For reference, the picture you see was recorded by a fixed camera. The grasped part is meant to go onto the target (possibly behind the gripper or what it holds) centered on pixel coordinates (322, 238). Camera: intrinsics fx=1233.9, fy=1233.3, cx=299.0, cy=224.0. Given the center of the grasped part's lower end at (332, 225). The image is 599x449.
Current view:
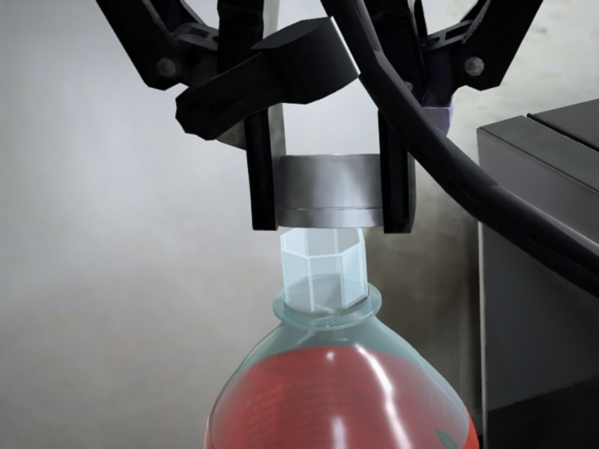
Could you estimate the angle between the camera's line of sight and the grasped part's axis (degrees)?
86 deg
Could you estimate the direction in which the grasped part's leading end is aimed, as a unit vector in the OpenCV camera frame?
[0.01, 1.00, 0.06]
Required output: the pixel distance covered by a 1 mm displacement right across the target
3.5
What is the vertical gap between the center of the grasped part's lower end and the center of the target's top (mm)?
5.8 mm
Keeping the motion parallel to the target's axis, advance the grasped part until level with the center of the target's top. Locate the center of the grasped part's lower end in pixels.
(334, 243)
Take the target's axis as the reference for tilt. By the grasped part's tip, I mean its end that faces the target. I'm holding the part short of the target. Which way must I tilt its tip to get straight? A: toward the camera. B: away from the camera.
B
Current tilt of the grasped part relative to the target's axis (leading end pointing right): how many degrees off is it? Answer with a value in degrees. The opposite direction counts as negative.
-4
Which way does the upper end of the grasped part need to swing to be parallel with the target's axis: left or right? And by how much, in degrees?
Left, 4 deg
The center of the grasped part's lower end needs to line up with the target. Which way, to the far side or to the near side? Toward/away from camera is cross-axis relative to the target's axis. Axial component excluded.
Far side
